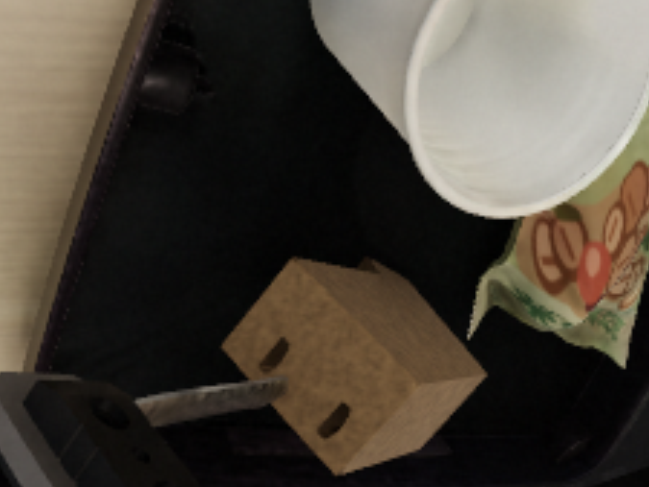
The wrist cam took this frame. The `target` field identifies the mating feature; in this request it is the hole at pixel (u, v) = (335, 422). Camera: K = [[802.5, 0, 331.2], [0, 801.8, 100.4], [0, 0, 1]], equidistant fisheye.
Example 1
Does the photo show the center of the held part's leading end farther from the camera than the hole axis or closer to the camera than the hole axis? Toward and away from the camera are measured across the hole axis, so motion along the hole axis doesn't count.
Farther
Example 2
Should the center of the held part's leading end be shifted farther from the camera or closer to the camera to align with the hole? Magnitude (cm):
Closer, 0.18 cm
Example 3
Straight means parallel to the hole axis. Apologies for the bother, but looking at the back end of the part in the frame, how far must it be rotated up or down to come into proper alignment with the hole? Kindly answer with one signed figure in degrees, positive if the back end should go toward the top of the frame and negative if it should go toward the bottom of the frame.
+3.4°
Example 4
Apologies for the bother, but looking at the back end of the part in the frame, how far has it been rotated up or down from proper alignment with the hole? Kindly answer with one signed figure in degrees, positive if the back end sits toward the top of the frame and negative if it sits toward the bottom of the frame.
-3.4°
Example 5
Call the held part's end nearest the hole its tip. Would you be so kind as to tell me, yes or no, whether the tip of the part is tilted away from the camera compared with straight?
Yes
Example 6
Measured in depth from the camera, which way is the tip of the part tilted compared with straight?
Away from the camera
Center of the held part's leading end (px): (283, 390)
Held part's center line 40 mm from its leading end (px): (191, 407)
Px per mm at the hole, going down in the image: 3.7
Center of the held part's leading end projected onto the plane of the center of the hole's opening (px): (323, 387)
